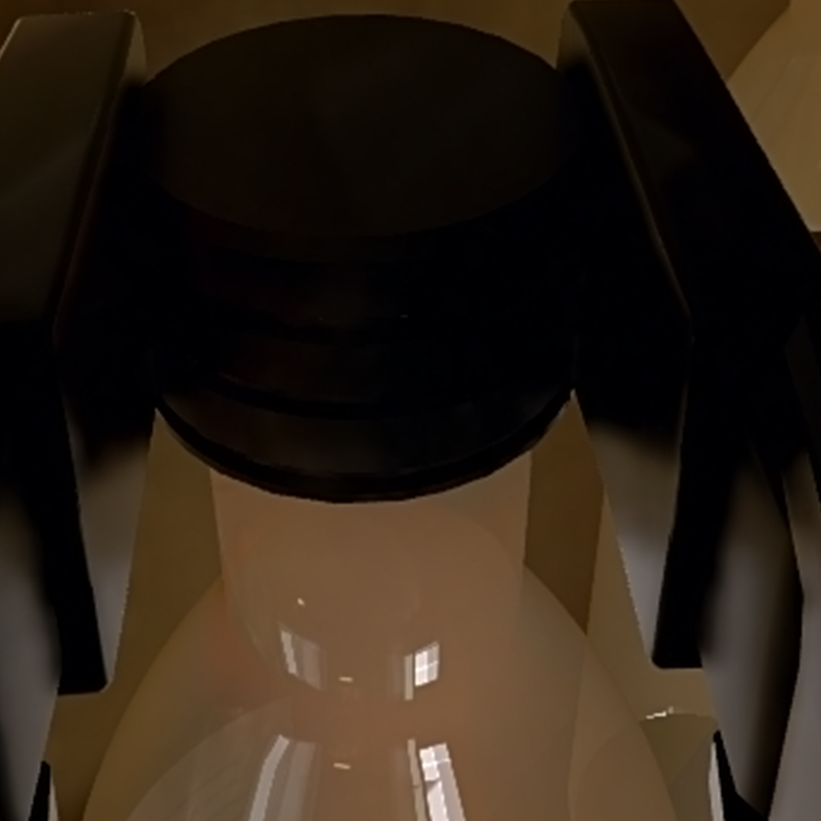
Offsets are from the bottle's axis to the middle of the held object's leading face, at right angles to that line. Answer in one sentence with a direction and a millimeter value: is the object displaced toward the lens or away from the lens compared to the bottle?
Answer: It is displaced 5 mm toward the lens.

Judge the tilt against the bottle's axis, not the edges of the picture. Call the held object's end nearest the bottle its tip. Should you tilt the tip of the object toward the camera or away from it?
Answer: away
